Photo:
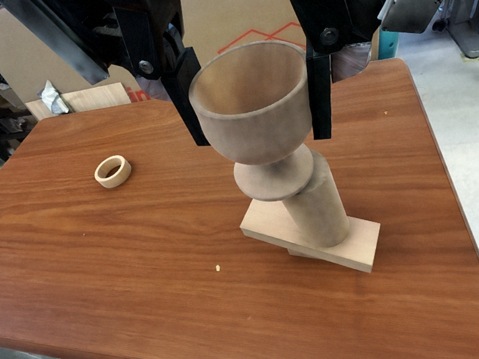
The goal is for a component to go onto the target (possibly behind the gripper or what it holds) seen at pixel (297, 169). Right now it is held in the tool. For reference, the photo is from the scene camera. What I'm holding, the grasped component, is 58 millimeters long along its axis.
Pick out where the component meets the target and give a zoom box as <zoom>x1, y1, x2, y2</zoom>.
<zoom>180, 50, 370, 240</zoom>
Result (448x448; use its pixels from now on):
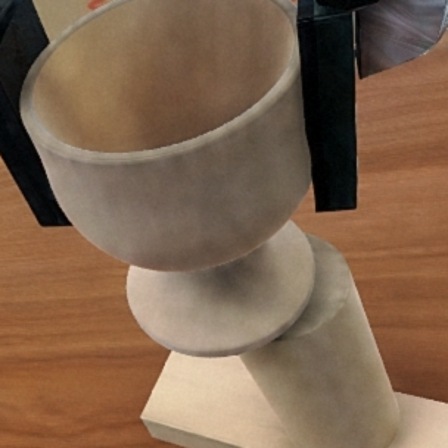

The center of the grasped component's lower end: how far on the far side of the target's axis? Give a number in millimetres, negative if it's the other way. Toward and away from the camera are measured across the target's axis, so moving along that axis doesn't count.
2.7

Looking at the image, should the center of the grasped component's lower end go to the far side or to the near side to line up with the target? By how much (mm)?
near side, 2.7 mm

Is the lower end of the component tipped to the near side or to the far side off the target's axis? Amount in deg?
far side, 1 degree

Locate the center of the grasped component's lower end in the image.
[220, 281]

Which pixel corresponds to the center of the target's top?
[276, 282]

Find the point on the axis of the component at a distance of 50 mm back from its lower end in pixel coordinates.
[168, 98]

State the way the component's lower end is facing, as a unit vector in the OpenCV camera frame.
[0.26, 0.58, 0.77]

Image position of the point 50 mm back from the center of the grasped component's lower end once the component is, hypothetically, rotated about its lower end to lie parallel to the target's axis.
[163, 95]

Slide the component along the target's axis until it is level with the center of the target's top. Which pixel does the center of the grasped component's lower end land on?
[221, 286]
